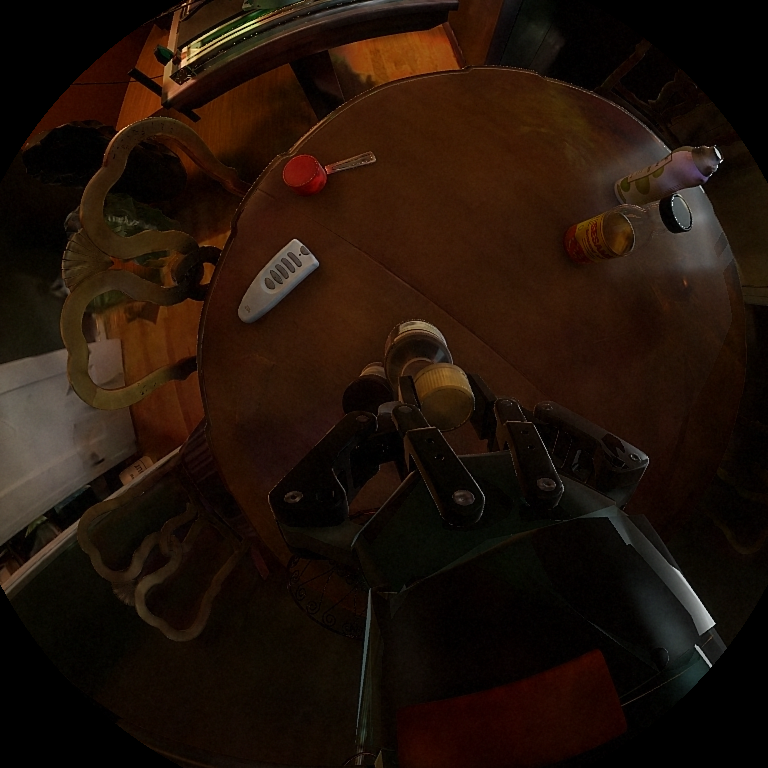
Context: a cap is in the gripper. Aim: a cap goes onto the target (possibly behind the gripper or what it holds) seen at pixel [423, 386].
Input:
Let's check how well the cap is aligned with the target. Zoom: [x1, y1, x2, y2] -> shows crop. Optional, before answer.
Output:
[390, 310, 530, 450]
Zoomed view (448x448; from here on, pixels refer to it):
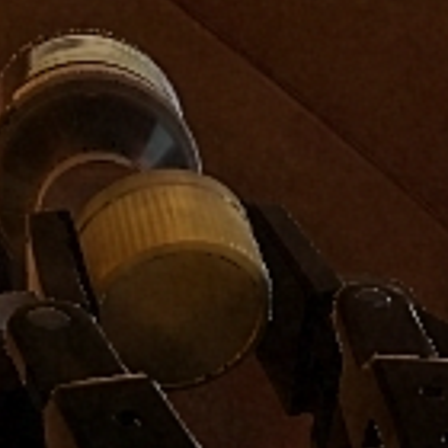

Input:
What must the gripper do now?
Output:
Swing the cap's tail end 4 deg to the left and 22 deg toward the top of the picture, pivoting on its leading end. Move the cap 8 mm to the left and 3 mm toward the bottom of the picture. Then push it straight on.
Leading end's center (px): (158, 250)
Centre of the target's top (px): (108, 244)
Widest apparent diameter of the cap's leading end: 187 px
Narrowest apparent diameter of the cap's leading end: 150 px

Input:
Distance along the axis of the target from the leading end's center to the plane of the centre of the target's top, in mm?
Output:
Unclear from nearly end-on: about 1 to 20 mm. A side view would help.
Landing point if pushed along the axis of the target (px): (151, 232)
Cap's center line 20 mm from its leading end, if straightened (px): (172, 282)
